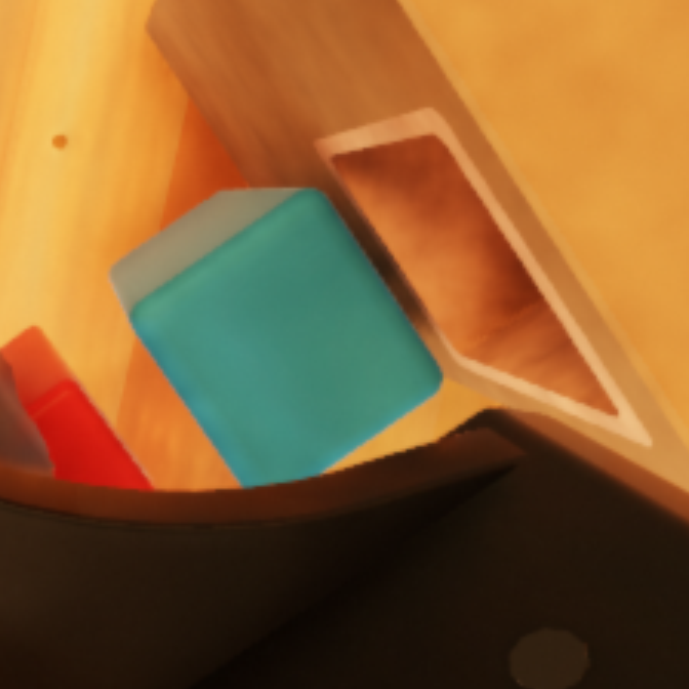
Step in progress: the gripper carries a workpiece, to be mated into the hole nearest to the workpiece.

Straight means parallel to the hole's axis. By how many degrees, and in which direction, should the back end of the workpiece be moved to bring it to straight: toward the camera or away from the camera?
5°, away from the camera
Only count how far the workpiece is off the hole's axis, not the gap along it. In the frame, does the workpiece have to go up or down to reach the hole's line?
It has to go down in the frame.
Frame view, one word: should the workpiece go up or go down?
down
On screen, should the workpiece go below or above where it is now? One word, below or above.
below
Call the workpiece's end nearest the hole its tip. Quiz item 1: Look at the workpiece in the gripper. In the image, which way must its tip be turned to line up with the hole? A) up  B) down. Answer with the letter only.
B
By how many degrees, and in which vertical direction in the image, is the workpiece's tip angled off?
4° up
